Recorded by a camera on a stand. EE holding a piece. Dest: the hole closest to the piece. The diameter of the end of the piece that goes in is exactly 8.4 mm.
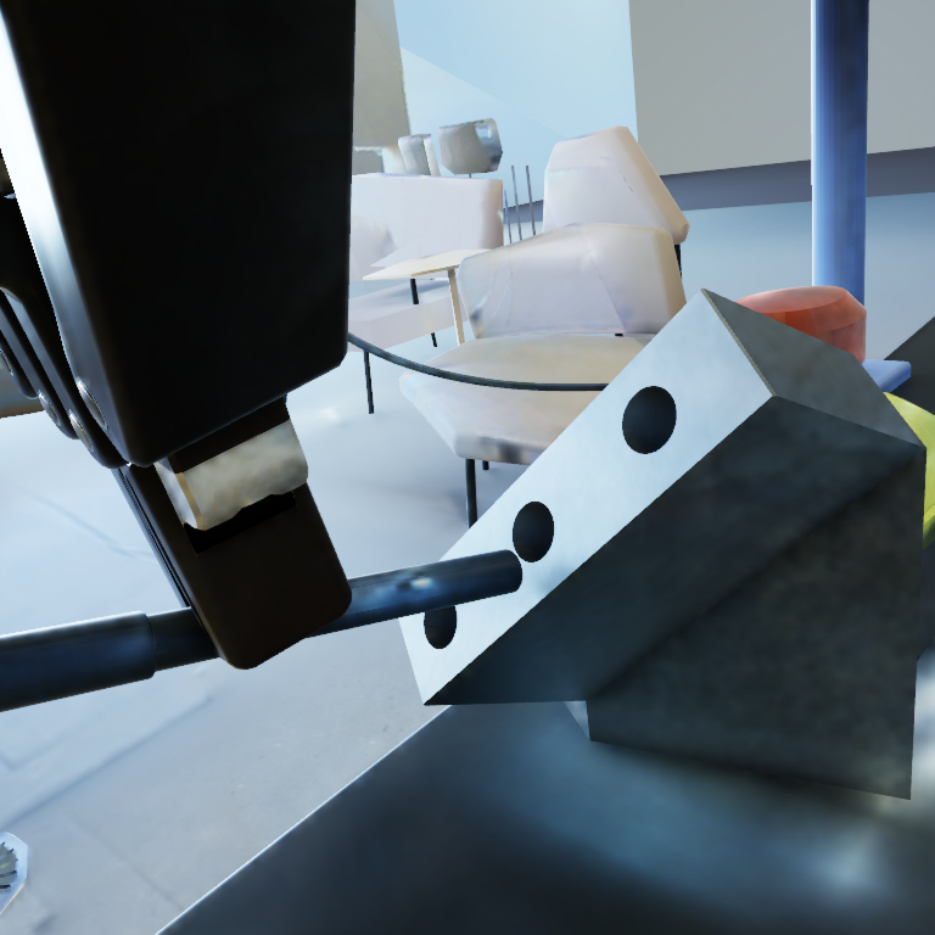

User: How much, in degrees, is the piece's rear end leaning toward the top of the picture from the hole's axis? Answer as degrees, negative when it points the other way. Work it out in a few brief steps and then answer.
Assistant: Leading end at (509, 570)
50 mm back along its center line: (263, 620)
If it were straight, that would be at (271, 548)
The difference has a component of 74.0 px toward the bottom of the picture
At about 6.42 px/mm, that's 74.0 / 6.42 = 11.5 mm
Its rear end leans asin(11.5 / 50) = 13° that way, so its leading end points toward the top of the picture
Answer: -13

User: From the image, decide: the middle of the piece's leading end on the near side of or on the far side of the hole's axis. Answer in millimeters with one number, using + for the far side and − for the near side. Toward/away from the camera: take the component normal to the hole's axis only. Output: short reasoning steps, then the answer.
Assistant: Leading end at (509, 570), hole at (532, 531)
Gap along the axis ≈ 4.4 mm
Pushed straight in, it lands at (526, 572)
Its miss has a component of 1.8 px to the far side
Scale that way ≈ 3.49 px/mm
Offset = 1.8 / 3.49 = 0.5 mm
Answer: 0.5

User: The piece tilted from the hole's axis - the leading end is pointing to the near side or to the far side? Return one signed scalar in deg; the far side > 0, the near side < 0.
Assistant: -3

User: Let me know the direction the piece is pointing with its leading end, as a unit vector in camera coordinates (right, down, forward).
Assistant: [0.81, -0.09, 0.58]

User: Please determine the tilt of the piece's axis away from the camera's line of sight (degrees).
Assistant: 53

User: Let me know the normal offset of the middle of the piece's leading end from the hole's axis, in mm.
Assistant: 8.0
